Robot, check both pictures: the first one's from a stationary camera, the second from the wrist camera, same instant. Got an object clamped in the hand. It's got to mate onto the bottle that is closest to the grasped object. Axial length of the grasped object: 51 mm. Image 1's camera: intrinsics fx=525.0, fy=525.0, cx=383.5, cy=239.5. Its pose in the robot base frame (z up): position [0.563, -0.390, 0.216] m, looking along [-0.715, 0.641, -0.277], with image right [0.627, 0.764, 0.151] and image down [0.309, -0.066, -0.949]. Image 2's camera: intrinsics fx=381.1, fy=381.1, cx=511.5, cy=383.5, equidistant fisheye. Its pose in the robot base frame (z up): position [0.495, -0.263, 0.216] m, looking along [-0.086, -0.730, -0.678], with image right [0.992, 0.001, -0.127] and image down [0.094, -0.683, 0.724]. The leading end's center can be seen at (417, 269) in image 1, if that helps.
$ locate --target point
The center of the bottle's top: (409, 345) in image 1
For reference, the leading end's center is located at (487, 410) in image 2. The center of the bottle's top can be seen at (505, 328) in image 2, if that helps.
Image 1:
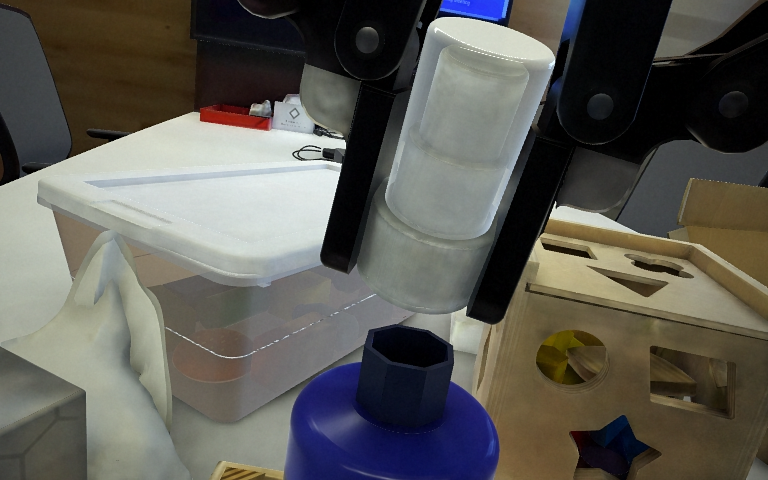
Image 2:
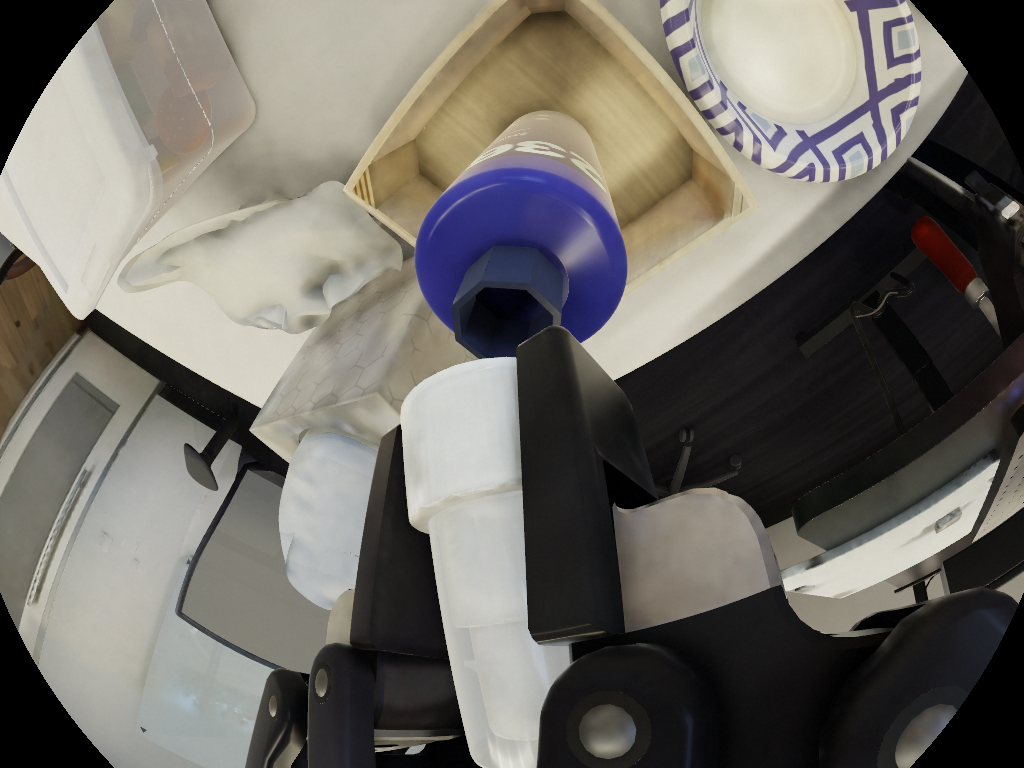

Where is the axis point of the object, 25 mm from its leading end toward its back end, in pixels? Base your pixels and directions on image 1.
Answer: (449, 172)
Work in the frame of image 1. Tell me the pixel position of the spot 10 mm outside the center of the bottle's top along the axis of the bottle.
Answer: (416, 306)
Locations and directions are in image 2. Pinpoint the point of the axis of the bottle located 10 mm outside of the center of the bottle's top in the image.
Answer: (497, 363)
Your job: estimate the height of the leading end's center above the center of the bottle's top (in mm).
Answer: 19.1
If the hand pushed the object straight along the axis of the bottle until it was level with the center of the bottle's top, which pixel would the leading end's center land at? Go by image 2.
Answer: (504, 334)
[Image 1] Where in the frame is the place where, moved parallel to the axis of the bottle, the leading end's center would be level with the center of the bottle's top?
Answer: (403, 346)
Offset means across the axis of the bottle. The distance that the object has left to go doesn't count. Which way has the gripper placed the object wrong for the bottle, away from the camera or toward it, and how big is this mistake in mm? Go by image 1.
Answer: Toward the camera, 1.1 mm.
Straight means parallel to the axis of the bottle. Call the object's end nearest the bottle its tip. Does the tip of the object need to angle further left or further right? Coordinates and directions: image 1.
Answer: Further right
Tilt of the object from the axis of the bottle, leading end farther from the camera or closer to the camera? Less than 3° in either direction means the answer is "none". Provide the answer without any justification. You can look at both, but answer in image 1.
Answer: Farther
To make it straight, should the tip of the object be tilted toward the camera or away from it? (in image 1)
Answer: The tip should be tilted 20° toward the camera.
